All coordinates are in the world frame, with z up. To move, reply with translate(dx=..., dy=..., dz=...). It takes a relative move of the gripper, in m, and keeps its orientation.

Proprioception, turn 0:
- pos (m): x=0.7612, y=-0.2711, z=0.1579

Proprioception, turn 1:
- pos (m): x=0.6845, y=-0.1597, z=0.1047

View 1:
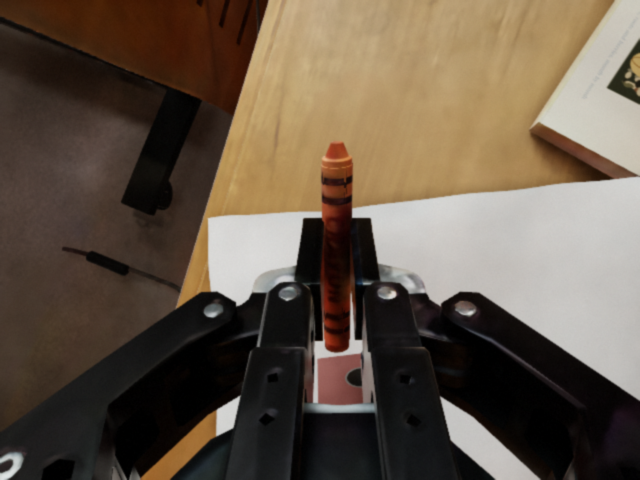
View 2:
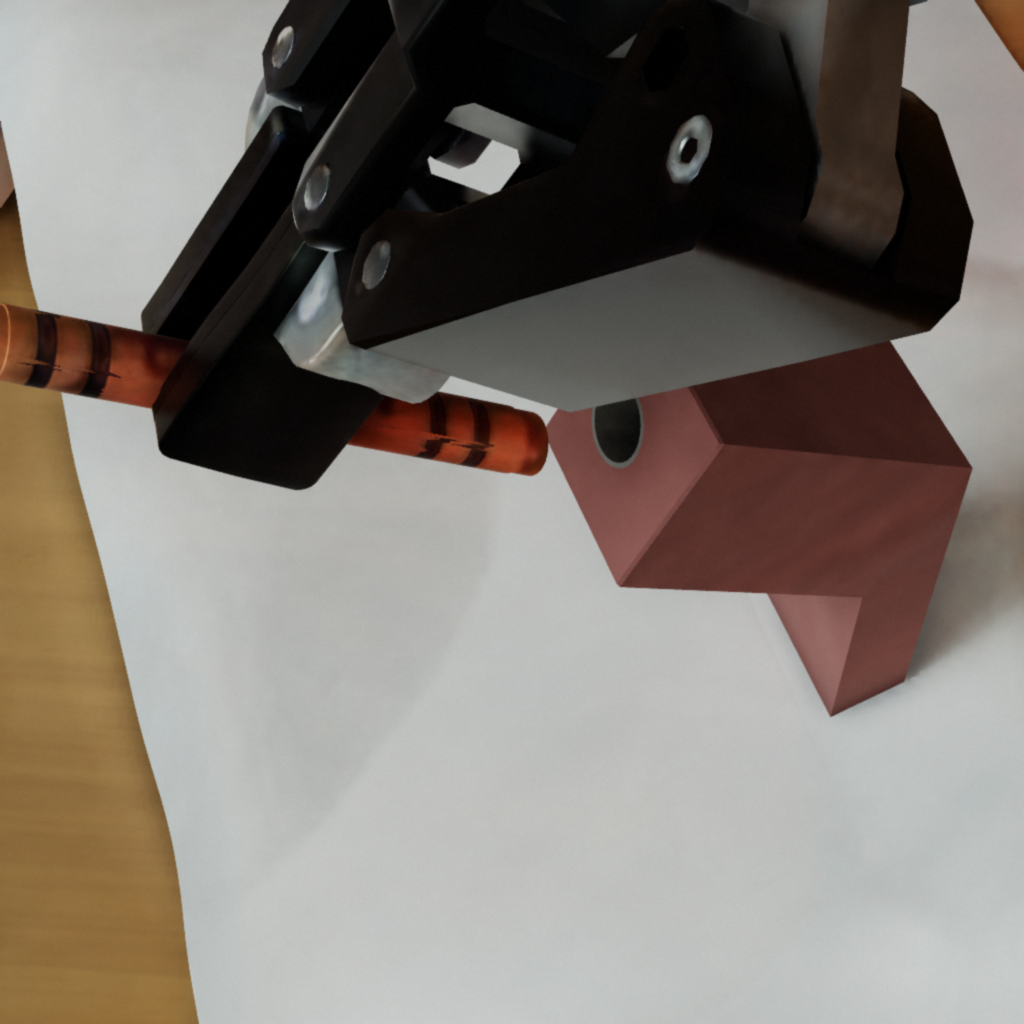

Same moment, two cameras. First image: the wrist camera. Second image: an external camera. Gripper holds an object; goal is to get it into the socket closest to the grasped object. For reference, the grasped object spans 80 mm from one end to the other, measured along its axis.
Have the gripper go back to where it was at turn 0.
translate(dx=0.0767, dy=-0.1114, dz=0.0532)
